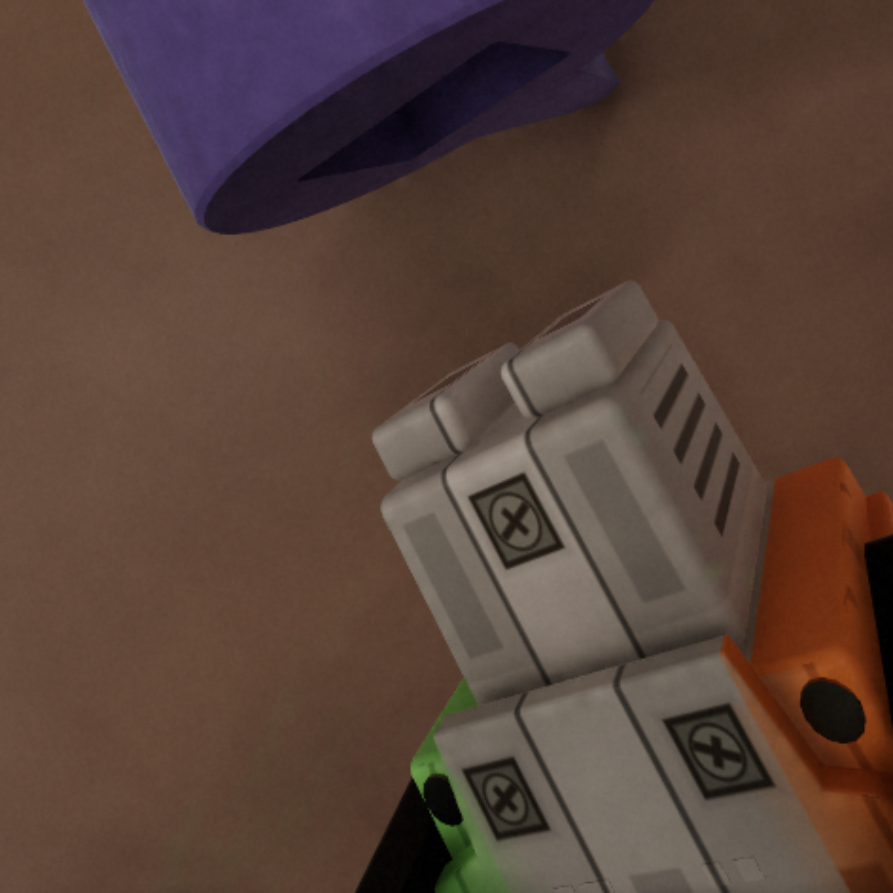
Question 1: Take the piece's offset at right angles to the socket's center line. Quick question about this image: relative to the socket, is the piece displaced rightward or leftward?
It's displaced leftward.
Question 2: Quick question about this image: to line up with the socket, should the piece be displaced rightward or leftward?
It should be displaced rightward.
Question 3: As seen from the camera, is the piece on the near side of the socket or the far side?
near
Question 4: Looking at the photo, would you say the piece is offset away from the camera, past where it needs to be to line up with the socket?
No
